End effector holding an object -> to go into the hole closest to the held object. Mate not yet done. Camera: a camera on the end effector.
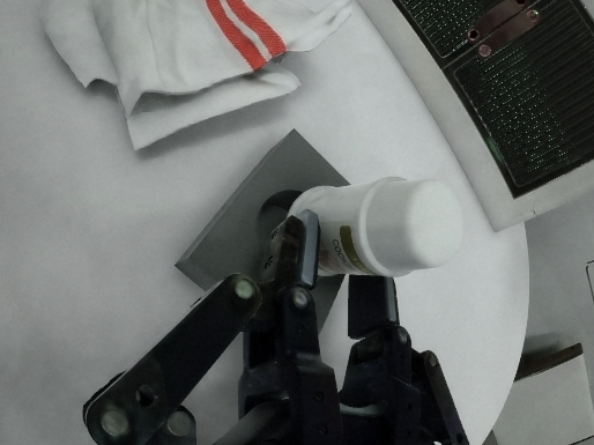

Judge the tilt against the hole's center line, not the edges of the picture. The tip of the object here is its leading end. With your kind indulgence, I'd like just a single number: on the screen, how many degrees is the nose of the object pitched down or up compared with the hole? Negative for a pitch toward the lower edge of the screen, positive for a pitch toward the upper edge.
+9.8°
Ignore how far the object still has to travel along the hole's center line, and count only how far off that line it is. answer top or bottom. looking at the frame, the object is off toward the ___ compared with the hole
bottom
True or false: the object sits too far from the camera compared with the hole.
True
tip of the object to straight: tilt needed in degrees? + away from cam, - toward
-11.2°
